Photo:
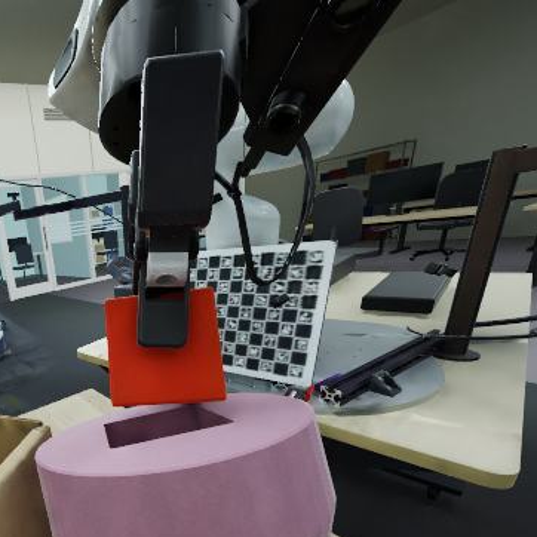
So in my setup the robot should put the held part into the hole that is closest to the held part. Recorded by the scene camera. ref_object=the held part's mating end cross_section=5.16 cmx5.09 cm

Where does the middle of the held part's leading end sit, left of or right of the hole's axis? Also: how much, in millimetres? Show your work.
Leading end at (163, 402), hole at (158, 423)
Gap along the axis ≈ 7.6 mm
Pushed straight in, it lands at (166, 416)
Its miss has a component of 9.5 px right
Scale that way ≈ 2.01 px/mm
Offset = 9.5 / 2.01 = 4.7 mm
Answer: 4.7 mm right
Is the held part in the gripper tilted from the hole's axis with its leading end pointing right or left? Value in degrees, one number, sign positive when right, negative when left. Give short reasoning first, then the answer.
Leading end at (163, 402)
20 mm back along its center line: (159, 364)
If it were straight, that would be at (154, 365)
The difference has a component of 5.3 px right
At about 1.94 px/mm, that's 5.3 / 1.94 = 2.7 mm
Its rear end leans asin(2.7 / 20) = 8° that way, so its leading end points left
Answer: -8
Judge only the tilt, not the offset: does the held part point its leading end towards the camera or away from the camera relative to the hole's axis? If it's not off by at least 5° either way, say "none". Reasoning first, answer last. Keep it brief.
If it were straight, the held part would be seen about 80° from end-on
It's seen about 88° from end-on
Its rear end leans 88 - 80 = 8° away from the camera, so its leading end points towards the camera
Answer: towards
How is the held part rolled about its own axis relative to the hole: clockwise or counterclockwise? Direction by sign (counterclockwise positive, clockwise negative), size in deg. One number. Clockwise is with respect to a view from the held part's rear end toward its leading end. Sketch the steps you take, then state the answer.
Across its leading end, its midline runs from (114, 405) to (214, 399)
Matched to the hole, that would run from (114, 405) to (212, 399)
So it's rolled about 7° clockwise
Answer: -7
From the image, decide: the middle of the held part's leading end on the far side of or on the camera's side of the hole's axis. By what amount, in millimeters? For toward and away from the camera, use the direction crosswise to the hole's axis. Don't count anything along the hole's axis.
Can't tell exactly from this view: probably between 8.0 mm to the far side and 21.0 mm to the far side. I'd look again from closer, or from another side.
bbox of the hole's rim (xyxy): [103, 404, 236, 449]
